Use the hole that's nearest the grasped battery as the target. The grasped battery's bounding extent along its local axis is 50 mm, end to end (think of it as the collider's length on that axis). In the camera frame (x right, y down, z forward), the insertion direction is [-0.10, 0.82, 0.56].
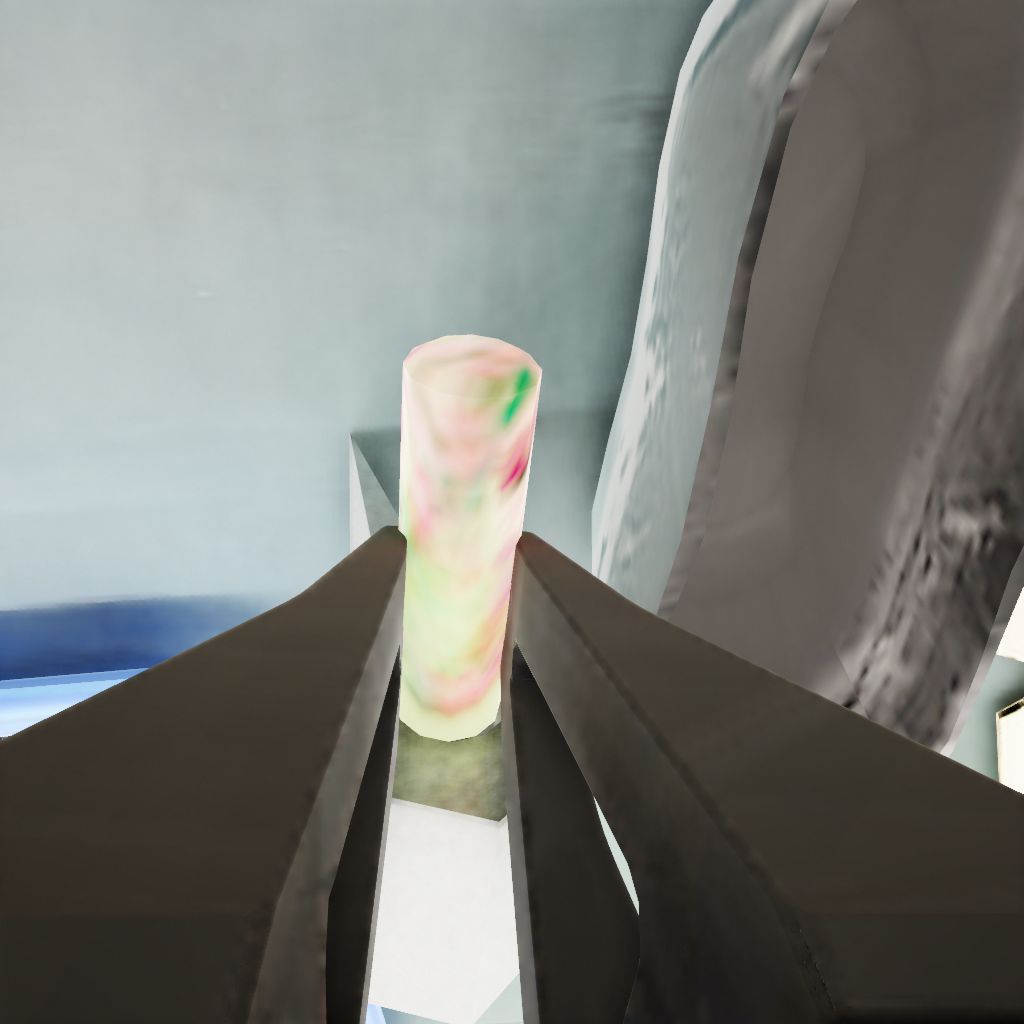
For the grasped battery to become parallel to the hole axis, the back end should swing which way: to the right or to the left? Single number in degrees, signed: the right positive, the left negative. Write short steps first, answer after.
Leading end at (447, 704)
50 mm back along its center line: (473, 357)
If it were straight, that would be at (476, 356)
The difference has a component of 2.6 px to the left
At about 10.05 px/mm, that's 2.6 / 10.05 = 0.3 mm
Its back end leans asin(0.3 / 50) = 0° that way
Answer: 0

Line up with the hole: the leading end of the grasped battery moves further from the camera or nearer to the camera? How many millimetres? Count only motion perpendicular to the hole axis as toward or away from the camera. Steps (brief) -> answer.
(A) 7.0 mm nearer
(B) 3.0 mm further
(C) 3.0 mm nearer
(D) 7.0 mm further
Leading end at (447, 704), hole at (450, 694)
Gap along the axis ≈ 1.1 mm
Pushed straight in, it lands at (446, 710)
Its miss has a component of 16.8 px nearer to the camera
Scale that way ≈ 5.58 px/mm
Offset = 16.8 / 5.58 = 3.0 mm
Answer: B

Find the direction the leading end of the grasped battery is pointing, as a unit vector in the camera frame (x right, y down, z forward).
[-0.10, 0.82, 0.57]
